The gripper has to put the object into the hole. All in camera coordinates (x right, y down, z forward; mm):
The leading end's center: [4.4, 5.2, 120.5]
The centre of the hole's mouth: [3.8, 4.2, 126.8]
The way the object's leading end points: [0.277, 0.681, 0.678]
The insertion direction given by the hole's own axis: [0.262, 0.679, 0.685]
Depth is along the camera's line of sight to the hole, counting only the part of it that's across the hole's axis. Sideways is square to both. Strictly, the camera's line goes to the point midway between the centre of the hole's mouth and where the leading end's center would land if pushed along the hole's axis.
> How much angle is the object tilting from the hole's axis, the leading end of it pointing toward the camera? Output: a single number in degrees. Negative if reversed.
+0.6
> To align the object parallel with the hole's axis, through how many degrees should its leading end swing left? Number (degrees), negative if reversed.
+0.7
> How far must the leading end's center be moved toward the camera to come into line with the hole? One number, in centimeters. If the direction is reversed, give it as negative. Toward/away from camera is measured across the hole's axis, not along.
-0.5
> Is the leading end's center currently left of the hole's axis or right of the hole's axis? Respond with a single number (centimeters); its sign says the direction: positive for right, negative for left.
0.0
